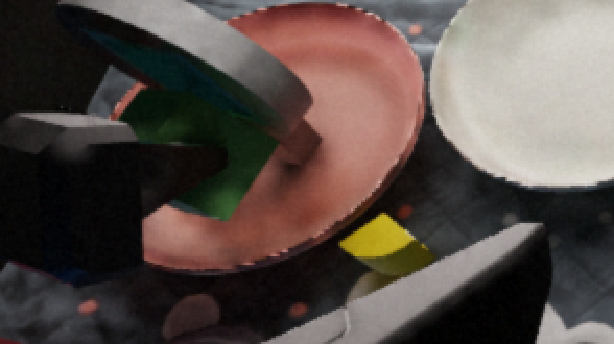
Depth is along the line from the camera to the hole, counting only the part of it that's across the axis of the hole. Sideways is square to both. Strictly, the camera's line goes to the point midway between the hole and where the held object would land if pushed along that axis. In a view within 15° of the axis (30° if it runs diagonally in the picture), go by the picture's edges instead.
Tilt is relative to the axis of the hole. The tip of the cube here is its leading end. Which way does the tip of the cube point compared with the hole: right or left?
Left

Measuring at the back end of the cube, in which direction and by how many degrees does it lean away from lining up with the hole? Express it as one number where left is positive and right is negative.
-3°

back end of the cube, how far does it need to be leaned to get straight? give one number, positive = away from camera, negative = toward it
-2°

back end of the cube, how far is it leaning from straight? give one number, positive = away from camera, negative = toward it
+2°

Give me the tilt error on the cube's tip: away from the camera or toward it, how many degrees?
Toward the camera, 2°

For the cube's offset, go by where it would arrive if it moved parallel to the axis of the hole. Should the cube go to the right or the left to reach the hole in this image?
The left
